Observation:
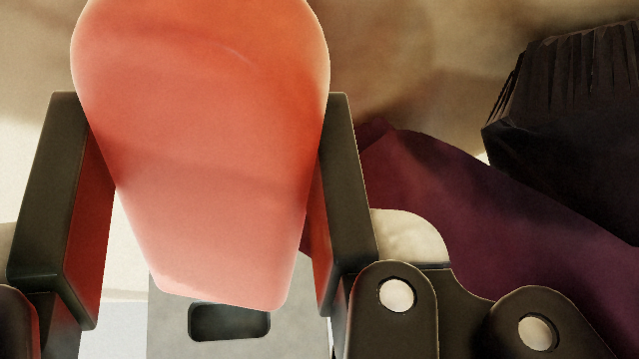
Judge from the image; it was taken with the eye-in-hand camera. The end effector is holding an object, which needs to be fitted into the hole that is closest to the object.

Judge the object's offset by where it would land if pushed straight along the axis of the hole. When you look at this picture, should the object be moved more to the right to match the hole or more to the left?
right

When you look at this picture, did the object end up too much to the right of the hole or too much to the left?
left

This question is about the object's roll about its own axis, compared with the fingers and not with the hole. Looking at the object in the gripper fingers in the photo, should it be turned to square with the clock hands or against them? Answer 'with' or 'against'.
against

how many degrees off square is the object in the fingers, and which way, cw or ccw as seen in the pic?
14.5° cw

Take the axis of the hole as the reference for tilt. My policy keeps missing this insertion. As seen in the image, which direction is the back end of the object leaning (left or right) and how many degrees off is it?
Left, 1.6 degrees

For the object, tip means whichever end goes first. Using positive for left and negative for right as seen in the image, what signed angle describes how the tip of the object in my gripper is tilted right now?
-1.6°

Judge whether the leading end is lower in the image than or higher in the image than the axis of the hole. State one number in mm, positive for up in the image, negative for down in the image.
4.4

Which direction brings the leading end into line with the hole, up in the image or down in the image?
Down

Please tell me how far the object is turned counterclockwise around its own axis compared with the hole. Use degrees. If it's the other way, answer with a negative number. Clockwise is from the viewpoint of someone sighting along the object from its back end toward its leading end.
-14.4

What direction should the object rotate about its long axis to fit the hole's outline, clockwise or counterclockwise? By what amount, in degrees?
Counterclockwise, 14.4°

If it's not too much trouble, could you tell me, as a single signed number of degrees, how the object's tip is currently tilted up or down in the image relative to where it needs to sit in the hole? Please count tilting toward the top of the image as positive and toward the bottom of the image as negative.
-9.0°

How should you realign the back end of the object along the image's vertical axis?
Tilt it down
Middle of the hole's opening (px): [229, 318]
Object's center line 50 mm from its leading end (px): [218, 204]
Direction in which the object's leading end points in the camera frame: [-0.13, 0.48, 0.87]
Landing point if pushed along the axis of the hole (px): [226, 310]
